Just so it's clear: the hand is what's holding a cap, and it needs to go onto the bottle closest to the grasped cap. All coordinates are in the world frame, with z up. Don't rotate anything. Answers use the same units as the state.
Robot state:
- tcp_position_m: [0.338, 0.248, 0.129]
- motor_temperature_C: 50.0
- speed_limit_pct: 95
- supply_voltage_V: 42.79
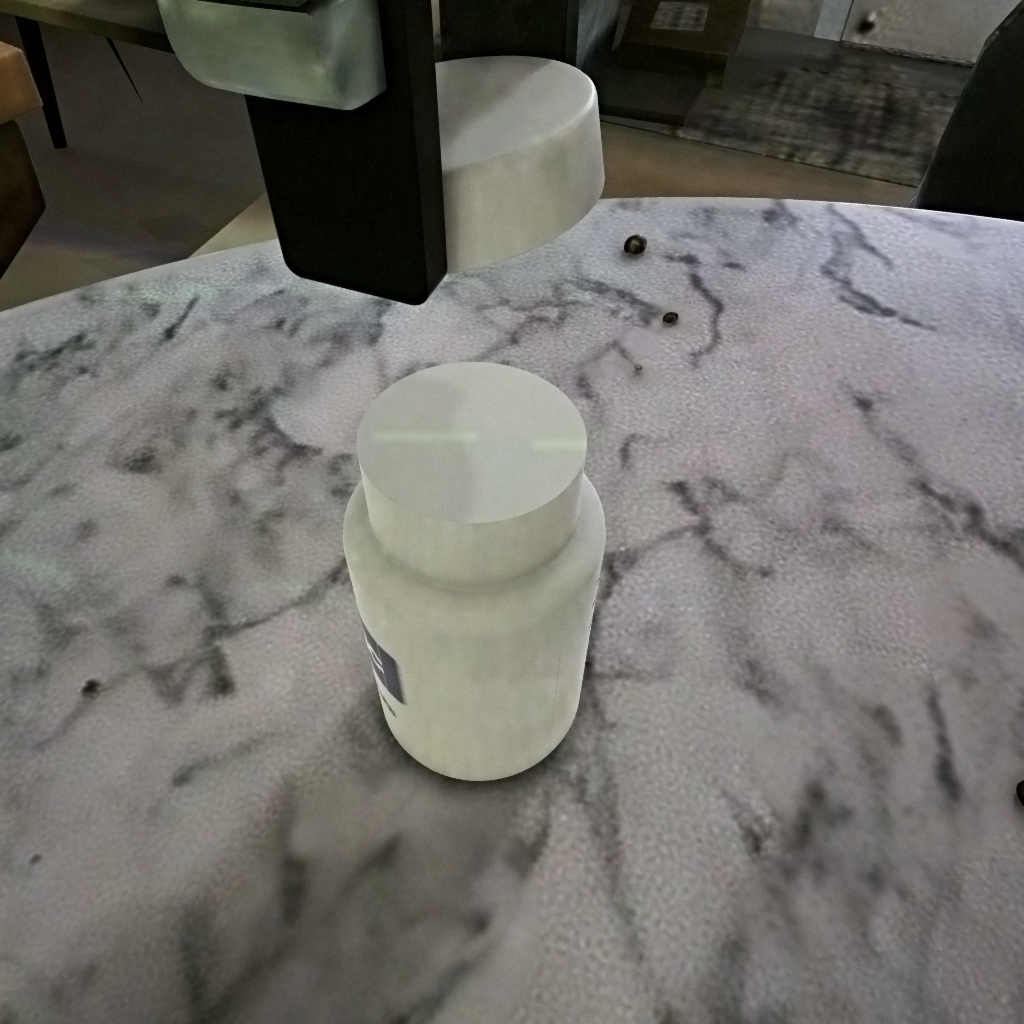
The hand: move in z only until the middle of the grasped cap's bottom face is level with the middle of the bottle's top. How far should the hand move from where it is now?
[0.000, 0.000, -0.035]
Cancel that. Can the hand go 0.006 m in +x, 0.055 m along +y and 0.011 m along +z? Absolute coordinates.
[0.344, 0.303, 0.140]
